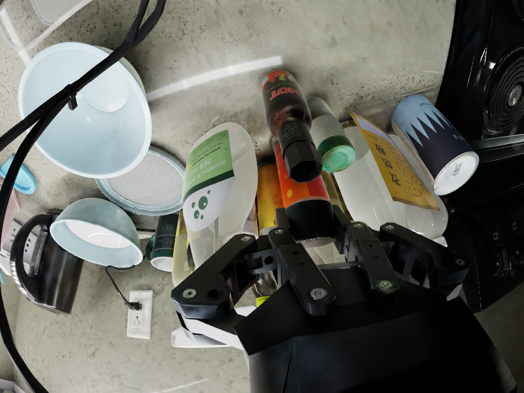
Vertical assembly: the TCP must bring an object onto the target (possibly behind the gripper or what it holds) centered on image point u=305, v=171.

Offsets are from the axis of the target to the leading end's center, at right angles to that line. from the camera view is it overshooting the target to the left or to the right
to the left
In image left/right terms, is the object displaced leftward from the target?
Yes
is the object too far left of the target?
yes
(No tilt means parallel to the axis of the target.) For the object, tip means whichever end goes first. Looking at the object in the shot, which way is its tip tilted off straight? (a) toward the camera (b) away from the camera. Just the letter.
a
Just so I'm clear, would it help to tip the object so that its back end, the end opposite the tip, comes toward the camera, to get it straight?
Yes
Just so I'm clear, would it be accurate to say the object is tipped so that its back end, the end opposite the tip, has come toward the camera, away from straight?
No
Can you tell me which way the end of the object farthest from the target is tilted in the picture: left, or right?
Left
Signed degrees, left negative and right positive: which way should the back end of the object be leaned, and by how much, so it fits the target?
+6°
